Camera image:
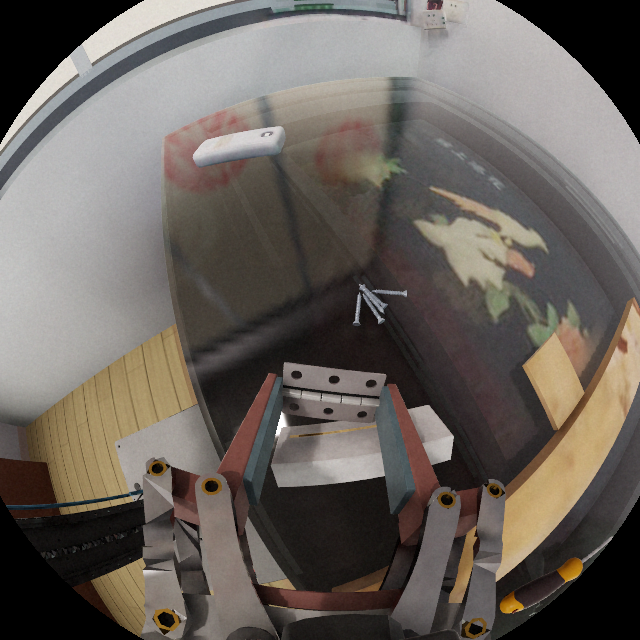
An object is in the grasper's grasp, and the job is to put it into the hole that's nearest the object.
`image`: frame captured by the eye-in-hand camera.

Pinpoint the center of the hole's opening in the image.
(343, 430)

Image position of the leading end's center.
(327, 418)

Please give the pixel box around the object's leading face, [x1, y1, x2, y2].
[281, 411, 371, 423]

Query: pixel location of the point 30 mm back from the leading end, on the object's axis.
(335, 374)

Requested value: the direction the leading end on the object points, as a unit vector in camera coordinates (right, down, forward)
[-0.11, 0.91, 0.39]

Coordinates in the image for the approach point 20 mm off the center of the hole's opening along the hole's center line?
(339, 399)

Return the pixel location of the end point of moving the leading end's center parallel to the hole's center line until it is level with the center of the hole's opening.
(329, 431)

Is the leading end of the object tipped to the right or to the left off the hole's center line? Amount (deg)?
left, 14 deg

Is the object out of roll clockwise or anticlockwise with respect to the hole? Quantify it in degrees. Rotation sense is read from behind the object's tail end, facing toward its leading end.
clockwise, 3 deg

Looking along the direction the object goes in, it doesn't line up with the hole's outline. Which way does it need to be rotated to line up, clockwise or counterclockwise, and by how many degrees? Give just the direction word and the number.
counterclockwise 3

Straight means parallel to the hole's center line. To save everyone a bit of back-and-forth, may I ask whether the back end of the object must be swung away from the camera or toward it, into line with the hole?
Away

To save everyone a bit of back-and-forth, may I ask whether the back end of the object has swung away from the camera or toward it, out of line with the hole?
Toward
